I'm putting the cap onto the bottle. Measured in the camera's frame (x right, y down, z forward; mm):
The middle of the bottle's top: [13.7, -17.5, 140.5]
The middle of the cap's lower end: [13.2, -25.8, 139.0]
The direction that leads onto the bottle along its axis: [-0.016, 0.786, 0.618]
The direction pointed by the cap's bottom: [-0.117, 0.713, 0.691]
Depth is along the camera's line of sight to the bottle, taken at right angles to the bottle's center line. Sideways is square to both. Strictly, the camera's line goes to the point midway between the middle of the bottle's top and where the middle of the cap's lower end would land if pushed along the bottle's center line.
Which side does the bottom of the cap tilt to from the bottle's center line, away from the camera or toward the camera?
Away

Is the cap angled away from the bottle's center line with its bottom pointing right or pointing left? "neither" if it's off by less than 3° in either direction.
Left

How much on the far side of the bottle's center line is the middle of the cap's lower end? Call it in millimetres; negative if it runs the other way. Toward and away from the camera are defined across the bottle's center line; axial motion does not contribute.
4

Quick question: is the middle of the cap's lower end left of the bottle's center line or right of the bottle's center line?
Left
